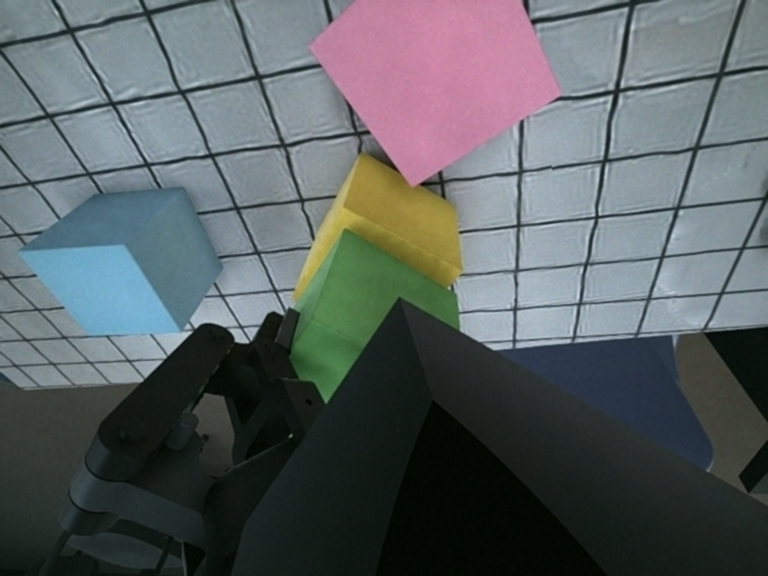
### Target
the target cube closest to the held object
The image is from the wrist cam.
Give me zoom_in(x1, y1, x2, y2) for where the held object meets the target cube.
zoom_in(190, 60, 550, 420)
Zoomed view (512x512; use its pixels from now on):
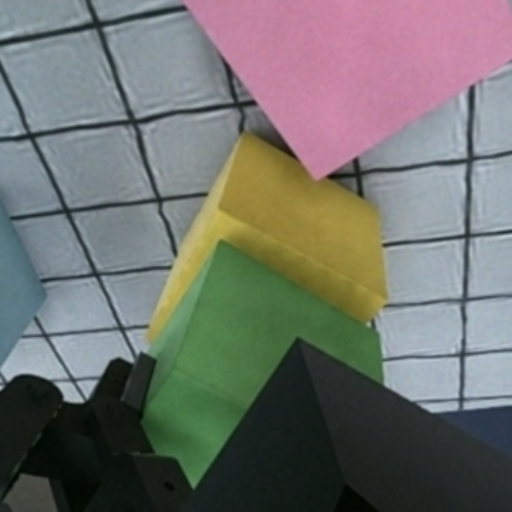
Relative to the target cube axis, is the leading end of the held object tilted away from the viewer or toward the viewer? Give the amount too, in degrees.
away, 5 degrees
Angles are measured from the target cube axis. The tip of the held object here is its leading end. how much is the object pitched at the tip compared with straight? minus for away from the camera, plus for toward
-5°
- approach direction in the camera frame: [0.09, -0.64, 0.76]
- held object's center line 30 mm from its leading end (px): (243, 401)
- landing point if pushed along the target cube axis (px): (255, 341)
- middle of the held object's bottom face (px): (253, 348)
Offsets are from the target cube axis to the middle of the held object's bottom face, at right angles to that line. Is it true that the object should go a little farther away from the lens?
No
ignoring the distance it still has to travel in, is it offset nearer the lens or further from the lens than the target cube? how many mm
further from the lens, 10.2 mm
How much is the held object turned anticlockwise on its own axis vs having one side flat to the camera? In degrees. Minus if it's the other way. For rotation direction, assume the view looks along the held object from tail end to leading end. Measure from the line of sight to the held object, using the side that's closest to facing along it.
-22
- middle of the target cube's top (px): (259, 322)
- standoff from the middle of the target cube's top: 0.42 cm
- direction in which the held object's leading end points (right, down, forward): [0.09, -0.58, 0.81]
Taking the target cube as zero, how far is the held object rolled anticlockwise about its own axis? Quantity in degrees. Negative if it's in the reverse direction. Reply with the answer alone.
-2
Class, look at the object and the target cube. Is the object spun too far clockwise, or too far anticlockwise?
clockwise
